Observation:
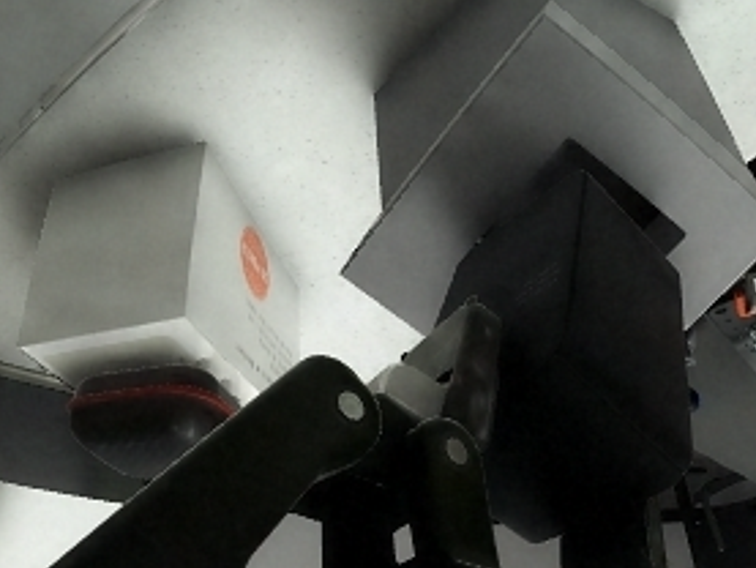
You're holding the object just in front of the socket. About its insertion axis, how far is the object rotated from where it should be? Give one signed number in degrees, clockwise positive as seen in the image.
+9°

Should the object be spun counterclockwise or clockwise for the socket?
Counterclockwise

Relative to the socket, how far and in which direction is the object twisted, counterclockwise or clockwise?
It's twisted 9° clockwise.

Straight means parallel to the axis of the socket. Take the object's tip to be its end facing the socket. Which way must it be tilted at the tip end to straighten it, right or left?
left

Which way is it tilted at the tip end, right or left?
right

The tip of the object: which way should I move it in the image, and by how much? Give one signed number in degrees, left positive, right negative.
3°

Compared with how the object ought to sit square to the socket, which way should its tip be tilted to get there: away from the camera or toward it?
Away from the camera

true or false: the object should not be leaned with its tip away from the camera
false

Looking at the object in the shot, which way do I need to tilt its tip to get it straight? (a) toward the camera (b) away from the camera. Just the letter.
b
